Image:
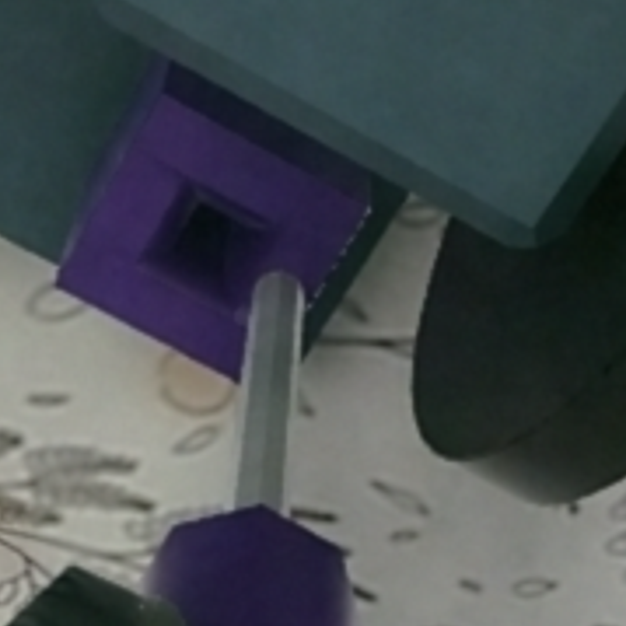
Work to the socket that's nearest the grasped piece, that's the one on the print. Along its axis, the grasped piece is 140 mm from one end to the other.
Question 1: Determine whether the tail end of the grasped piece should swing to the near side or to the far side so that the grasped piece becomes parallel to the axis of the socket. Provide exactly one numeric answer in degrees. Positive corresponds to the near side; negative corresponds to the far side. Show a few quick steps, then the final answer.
If it were straight, the grasped piece would be seen about 23° from end-on
It's seen about 16° from end-on
Its tail end leans 23 - 16 = 7° to the near side, so its leading end points to the far side
Answer: -7

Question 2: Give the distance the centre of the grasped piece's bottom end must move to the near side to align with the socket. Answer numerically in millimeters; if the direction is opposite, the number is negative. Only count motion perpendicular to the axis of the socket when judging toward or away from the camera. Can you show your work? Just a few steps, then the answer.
Leading end at [279, 289], socket at [209, 248]
Gap along the axis ≈ 5.0 mm
Pushed straight in, it lands at [280, 271]
Its miss has a component of 13.0 px to the far side
Scale that way ≈ 8.44 px/mm
Offset = 13.0 / 8.44 = 1.5 mm
Answer: 1.5
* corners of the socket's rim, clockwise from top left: [189, 181], [279, 231], [229, 312], [140, 265]
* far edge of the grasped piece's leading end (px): [275, 310]
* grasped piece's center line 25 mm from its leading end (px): [271, 359]
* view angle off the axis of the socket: 23°
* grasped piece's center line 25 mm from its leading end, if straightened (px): [268, 389]
